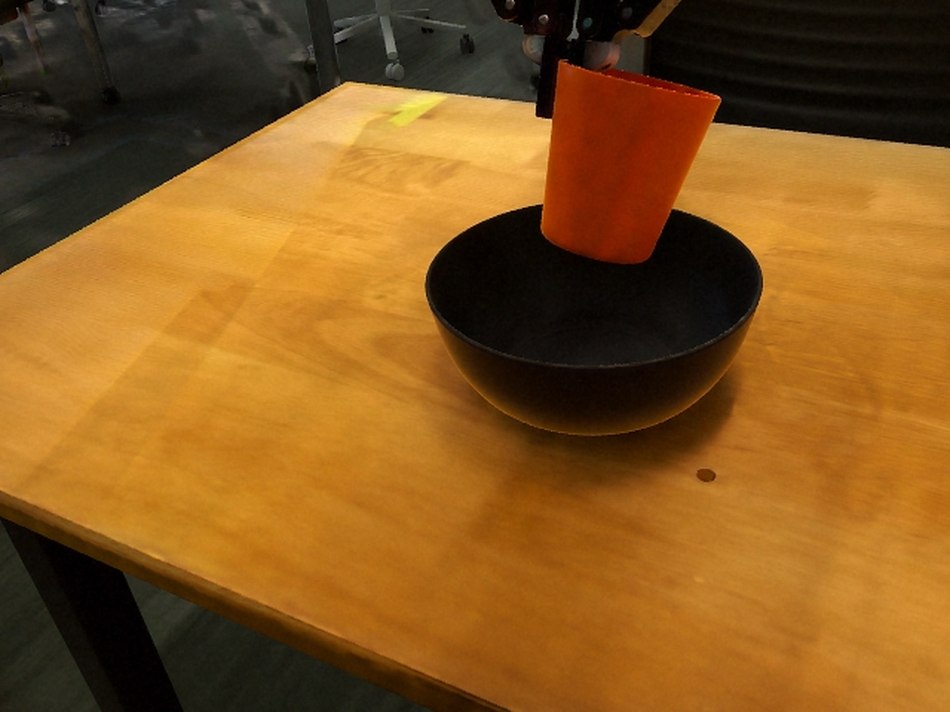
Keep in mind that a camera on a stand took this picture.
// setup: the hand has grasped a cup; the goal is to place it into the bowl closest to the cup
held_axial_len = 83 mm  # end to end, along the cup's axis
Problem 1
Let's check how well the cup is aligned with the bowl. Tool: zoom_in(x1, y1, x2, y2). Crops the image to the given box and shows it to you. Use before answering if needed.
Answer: zoom_in(320, 0, 880, 560)
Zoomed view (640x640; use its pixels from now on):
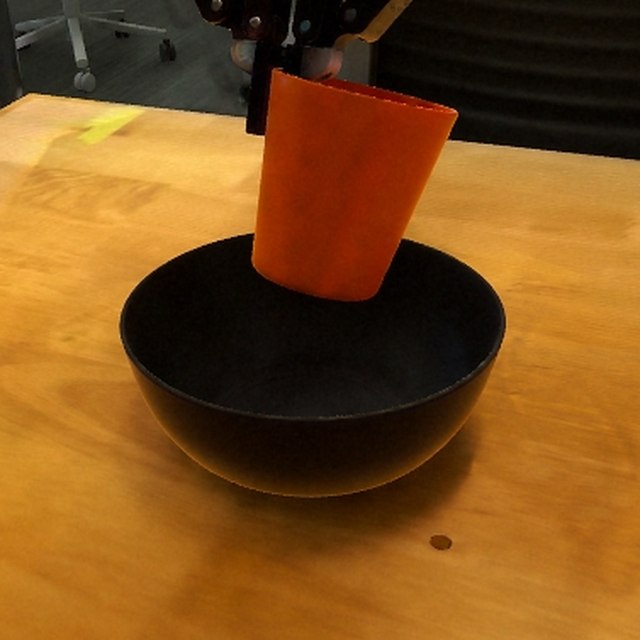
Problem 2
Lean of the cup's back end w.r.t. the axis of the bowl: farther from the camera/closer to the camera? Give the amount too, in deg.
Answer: 14° farther
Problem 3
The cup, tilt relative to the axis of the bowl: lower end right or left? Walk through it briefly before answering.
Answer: Lower end at (312, 281)
50 mm back along its center line: (343, 169)
If it were straight, that would be at (313, 174)
The difference has a component of 30.5 px right
At about 2.42 px/mm, that's 30.5 / 2.42 = 12.6 mm
Its back end leans asin(12.6 / 50) = 15° that way, so its lower end points left
=> left
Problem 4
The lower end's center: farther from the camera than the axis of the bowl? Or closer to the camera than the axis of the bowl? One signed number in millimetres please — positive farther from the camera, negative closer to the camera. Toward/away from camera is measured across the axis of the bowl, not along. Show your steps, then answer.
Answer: Lower end at (312, 281), bowl at (308, 308)
Gap along the axis ≈ 14.2 mm
Pushed straight in, it lands at (312, 309)
Its miss has a component of 0.9 px closer to the camera
Scale that way ≈ 1.1 px/mm
Offset = 0.9 / 1.1 = 0.8 mm
=> -0.8
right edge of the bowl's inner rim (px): (499, 307)
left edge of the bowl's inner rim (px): (125, 310)
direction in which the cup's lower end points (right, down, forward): [-0.21, 0.90, 0.37]
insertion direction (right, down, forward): [0.07, 0.82, 0.57]
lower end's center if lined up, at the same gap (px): (308, 280)
